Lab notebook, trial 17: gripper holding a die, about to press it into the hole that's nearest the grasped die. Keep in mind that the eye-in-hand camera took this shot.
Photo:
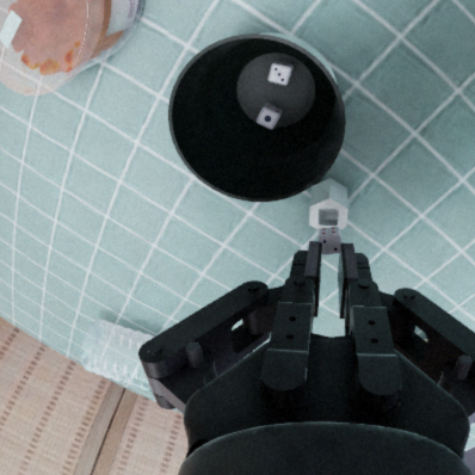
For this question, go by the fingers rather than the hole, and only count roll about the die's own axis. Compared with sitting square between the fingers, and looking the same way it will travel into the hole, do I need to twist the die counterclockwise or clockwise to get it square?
clockwise
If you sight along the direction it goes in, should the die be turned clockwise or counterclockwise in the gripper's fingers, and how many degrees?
Clockwise, 11 degrees
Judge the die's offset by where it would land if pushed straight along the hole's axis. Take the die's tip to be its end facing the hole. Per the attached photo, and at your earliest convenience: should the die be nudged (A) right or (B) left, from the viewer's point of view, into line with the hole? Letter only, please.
B
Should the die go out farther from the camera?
Yes
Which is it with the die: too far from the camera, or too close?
Too close to the camera, 6 mm.
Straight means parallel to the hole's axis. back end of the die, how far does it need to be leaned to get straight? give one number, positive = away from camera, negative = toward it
+9°
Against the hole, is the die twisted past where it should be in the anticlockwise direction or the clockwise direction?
anticlockwise
